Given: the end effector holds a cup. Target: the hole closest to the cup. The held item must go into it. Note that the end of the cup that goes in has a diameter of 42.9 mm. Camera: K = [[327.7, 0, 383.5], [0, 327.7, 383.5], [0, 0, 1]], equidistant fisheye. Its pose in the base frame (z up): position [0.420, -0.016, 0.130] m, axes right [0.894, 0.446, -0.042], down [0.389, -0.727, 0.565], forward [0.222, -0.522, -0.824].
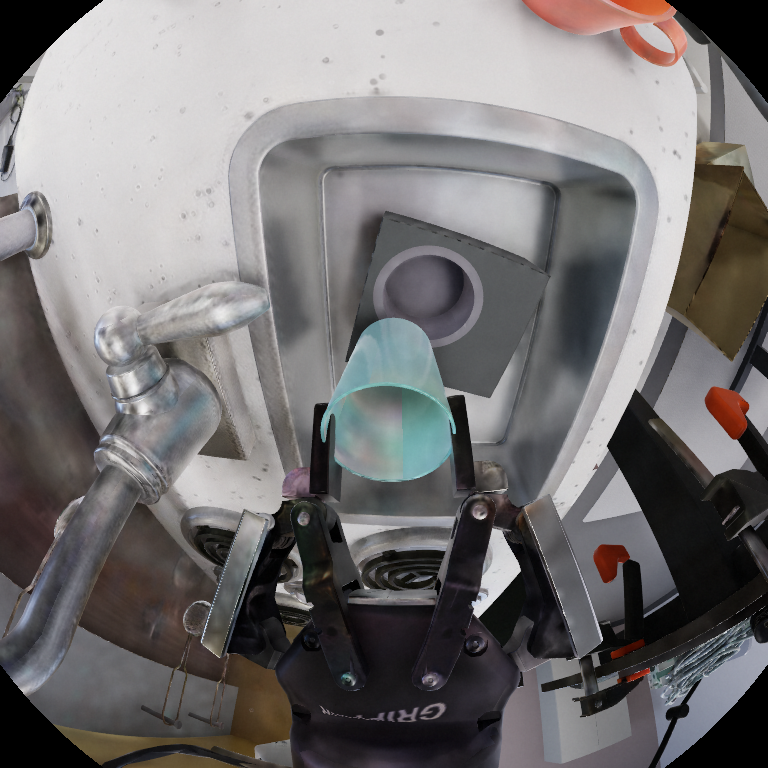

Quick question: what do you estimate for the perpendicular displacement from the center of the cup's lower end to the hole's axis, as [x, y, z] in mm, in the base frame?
[3.1, 31.7, 0.0]

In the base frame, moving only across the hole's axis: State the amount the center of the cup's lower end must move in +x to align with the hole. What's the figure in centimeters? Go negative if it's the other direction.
+0.31

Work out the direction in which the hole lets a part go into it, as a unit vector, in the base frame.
[0.00, 0.00, -1.00]

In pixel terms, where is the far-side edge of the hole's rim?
x=430, y=340

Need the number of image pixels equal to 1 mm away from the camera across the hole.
1.9

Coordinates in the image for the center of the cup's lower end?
x=394, y=351

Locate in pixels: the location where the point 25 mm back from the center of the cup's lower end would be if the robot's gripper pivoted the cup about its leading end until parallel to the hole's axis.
x=393, y=377

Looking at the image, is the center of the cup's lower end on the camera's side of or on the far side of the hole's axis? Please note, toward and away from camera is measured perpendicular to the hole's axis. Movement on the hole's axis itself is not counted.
far side

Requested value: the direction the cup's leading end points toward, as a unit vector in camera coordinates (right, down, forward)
[0.05, -0.55, 0.84]

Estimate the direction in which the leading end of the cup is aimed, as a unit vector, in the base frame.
[0.02, -0.02, -1.00]

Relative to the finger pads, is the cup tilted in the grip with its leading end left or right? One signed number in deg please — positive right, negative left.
0

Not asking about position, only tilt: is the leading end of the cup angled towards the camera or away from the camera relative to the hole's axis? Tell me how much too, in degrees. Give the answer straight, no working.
1° away

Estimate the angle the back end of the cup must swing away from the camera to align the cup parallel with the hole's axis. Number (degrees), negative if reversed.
+1

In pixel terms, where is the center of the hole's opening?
x=428, y=299

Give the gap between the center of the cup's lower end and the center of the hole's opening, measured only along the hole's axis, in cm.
0.56

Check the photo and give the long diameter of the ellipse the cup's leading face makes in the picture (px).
74

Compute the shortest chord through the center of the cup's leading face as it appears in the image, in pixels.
65

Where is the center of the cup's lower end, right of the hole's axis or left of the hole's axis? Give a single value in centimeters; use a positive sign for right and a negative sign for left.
-1.97

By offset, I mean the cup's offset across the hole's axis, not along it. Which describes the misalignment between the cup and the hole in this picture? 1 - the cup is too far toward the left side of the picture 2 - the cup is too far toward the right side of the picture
1

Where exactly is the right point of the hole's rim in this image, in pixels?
x=474, y=297

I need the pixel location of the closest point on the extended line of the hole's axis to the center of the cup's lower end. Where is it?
x=429, y=303

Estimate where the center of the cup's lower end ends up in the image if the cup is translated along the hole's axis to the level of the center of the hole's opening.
x=394, y=346
